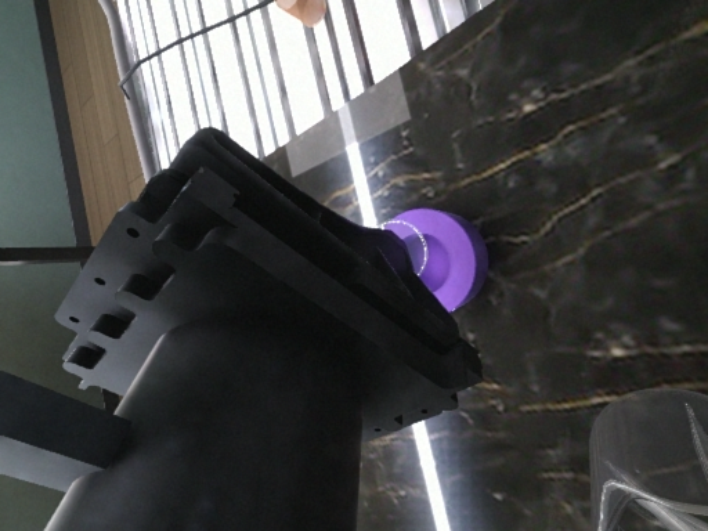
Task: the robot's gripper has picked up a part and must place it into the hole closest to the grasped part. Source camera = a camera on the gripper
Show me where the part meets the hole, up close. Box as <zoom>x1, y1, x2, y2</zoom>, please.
<zoom>330, 190, 480, 340</zoom>
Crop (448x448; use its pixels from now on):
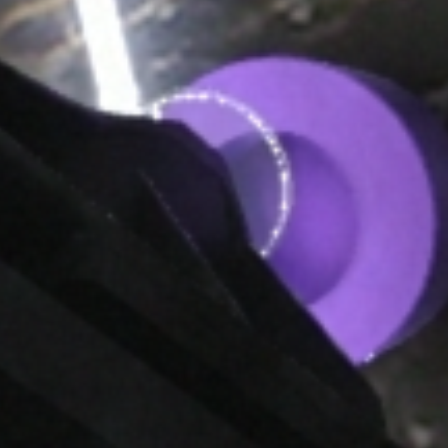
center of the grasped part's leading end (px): x=198, y=186
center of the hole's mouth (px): x=267, y=221
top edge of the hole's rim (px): x=257, y=130
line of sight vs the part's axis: 26°
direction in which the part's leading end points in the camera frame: [0.51, -0.19, 0.84]
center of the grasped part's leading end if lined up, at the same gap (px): x=214, y=229
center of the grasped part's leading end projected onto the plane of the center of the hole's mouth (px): x=253, y=183

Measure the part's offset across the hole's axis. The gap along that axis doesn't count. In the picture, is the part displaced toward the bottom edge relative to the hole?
No

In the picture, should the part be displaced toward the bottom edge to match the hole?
Yes

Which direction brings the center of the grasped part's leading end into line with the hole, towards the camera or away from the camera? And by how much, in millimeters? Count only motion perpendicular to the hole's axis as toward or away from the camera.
towards, 2.2 mm

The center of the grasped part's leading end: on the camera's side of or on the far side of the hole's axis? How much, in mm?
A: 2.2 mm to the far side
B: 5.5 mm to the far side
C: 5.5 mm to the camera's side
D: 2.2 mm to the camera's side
A
